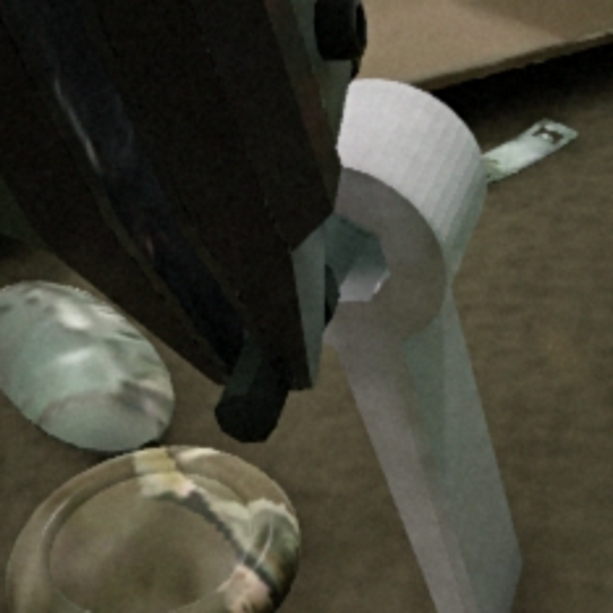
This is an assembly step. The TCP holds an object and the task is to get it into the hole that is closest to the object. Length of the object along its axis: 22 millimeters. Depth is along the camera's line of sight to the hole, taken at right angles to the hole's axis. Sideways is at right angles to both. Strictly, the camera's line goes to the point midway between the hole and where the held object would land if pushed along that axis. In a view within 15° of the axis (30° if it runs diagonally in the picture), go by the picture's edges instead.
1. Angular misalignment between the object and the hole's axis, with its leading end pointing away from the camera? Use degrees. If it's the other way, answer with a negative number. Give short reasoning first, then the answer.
If it were straight, the object would be seen about 41° from end-on
It's seen about 38° from end-on
Its tail end leans 41 - 38 = 3° towards the camera, so its leading end points away from the camera
=> 3
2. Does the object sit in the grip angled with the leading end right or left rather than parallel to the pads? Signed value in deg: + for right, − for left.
0
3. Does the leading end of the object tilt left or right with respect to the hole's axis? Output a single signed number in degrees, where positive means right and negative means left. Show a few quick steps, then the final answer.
Leading end at [298, 286]
20 mm back along its center line: [249, 408]
If it were straight, that would be at [227, 409]
The difference has a component of 18.7 px right
At about 10.75 px/mm, that's 18.7 / 10.75 = 1.7 mm
Its tail end leans asin(1.7 / 20) = 5° that way, so its leading end points left
=> -5
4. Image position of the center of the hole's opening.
[337, 259]
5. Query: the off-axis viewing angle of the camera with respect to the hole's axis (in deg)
40
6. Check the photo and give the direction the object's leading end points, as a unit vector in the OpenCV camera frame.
[0.22, -0.49, 0.85]
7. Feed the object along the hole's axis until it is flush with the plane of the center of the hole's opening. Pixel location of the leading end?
[319, 249]
